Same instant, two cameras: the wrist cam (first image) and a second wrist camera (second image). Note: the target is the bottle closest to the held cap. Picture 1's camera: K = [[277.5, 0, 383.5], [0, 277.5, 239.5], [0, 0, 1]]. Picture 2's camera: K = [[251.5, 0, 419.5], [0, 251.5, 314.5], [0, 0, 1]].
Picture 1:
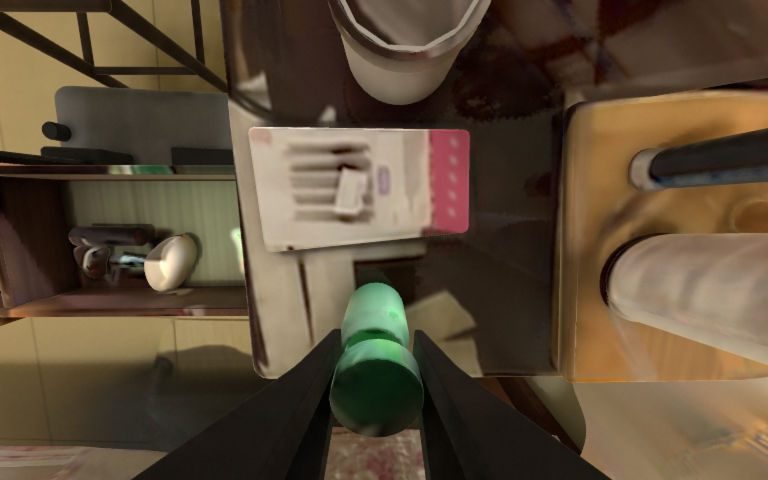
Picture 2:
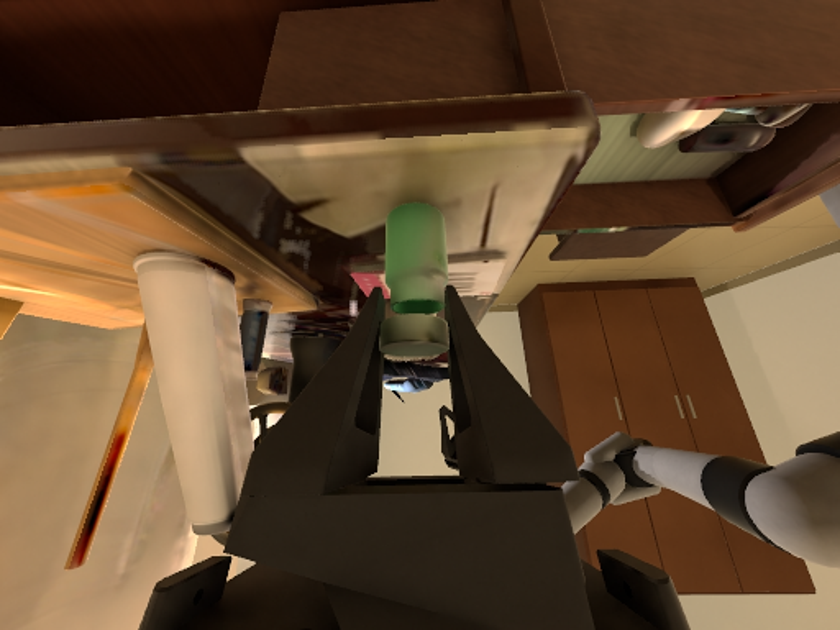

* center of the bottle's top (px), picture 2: x=417, y=308
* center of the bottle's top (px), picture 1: x=373, y=357
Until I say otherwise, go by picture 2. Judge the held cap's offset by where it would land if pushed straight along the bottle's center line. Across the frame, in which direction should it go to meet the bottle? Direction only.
right
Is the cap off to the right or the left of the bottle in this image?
The left
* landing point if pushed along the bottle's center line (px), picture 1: x=377, y=361
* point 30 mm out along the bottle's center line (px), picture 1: x=370, y=420
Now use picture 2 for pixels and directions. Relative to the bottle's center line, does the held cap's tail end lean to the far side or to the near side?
near side
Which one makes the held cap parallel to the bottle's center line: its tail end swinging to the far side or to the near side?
far side
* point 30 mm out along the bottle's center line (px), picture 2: x=419, y=375
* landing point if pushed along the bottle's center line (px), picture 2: x=414, y=307
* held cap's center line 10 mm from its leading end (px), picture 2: x=414, y=347
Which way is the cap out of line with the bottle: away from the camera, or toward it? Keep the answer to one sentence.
It is out of line toward the camera.
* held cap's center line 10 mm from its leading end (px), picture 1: x=377, y=398
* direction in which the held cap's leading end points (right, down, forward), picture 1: [-0.02, -0.23, 0.97]
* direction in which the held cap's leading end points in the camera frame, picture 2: [-0.01, -0.93, 0.37]
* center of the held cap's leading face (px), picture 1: x=377, y=375
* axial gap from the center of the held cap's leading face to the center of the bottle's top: 9 mm
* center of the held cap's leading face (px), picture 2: x=414, y=325
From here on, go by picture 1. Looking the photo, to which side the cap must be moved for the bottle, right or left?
Left
